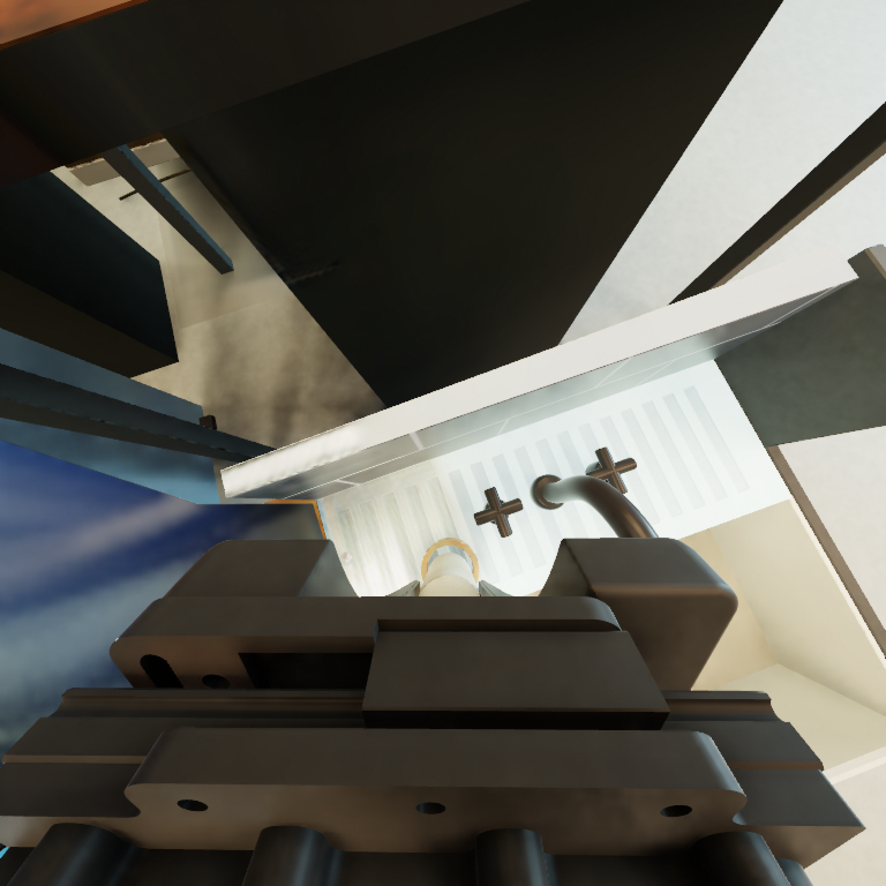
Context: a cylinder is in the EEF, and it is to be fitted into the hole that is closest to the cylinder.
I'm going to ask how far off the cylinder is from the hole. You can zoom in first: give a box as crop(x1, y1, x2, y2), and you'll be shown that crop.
crop(410, 530, 530, 650)
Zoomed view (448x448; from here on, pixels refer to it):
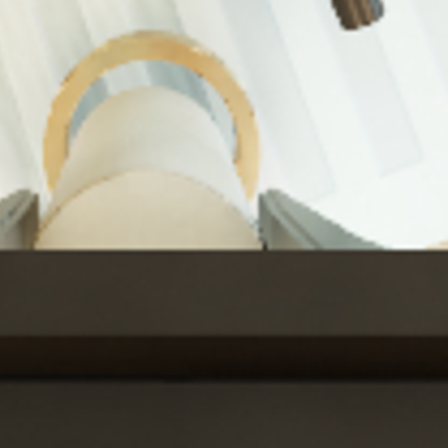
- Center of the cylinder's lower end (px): [149, 170]
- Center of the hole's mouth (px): [151, 151]
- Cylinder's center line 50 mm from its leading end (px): [149, 233]
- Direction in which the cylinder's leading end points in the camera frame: [0.02, 0.24, 0.97]
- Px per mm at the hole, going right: 5.4
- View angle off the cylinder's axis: 9.4 degrees
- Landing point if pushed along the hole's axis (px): [149, 168]
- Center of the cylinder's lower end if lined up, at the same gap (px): [151, 153]
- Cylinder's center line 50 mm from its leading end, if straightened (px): [143, 250]
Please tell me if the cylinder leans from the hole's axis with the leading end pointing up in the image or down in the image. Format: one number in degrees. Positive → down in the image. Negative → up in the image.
+2.6
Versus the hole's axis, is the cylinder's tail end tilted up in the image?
Yes
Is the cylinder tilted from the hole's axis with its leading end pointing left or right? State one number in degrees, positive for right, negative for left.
-0.9
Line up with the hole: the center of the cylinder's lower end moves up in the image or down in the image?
Up
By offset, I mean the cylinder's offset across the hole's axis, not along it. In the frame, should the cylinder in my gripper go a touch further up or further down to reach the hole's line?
up
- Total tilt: 2.7 degrees
